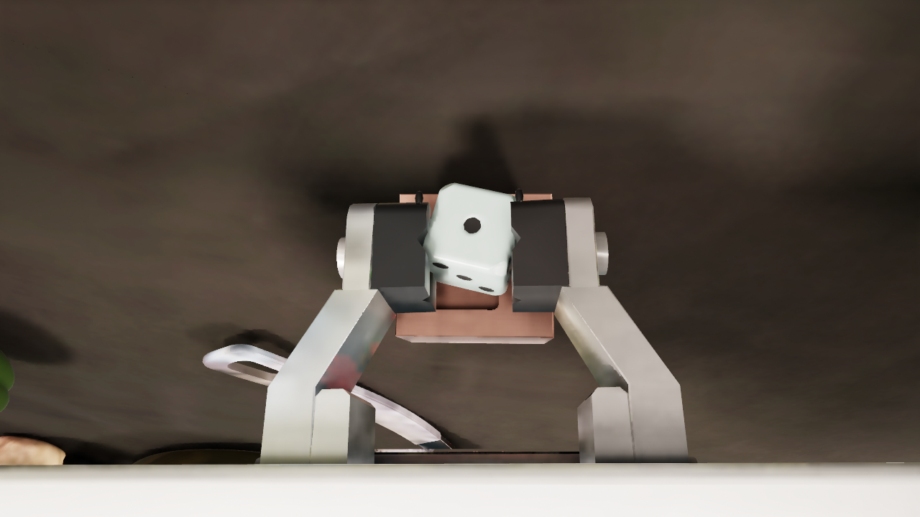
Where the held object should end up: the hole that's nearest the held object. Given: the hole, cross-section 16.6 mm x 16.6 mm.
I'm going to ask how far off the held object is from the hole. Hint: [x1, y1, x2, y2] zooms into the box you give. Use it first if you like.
[400, 160, 600, 360]
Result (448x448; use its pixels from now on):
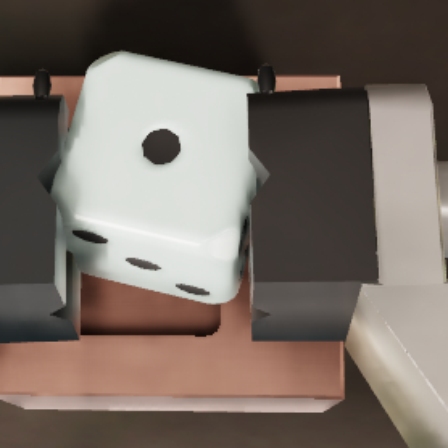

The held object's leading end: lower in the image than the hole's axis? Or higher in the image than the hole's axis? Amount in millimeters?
Higher, 1.9 mm

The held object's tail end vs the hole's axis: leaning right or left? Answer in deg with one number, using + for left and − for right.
0.9

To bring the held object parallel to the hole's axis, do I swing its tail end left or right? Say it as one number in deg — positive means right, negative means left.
0.9

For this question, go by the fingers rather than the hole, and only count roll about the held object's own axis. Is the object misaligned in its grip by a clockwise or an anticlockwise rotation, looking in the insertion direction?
Clockwise

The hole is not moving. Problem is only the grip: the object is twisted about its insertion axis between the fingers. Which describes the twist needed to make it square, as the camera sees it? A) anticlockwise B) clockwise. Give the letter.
A

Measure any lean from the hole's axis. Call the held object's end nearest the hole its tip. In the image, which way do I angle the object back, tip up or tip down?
Tip up

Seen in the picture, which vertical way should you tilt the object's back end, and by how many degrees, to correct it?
Down, 8.9°

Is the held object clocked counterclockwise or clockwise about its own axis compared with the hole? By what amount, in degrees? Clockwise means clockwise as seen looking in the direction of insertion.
Clockwise, 13.7°

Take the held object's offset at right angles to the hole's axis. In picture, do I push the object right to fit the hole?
No
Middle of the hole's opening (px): x=136, y=250
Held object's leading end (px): x=170, y=211
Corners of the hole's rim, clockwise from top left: x=54, y=168, x=221, y=168, x=220, y=336, x=49, y=334
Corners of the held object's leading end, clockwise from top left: x=110, y=115, x=275, y=152, x=234, y=313, x=63, y=272
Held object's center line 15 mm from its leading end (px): x=161, y=149
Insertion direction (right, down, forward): [0.06, 0.18, 0.98]
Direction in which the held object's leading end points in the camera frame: [0.07, 0.33, 0.94]

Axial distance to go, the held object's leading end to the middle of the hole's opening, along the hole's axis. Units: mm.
Hard to tell when looking along the axis: probably 4 to 19 mm. A side view would settle it.
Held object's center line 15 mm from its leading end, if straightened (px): x=164, y=176
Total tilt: 8.9°
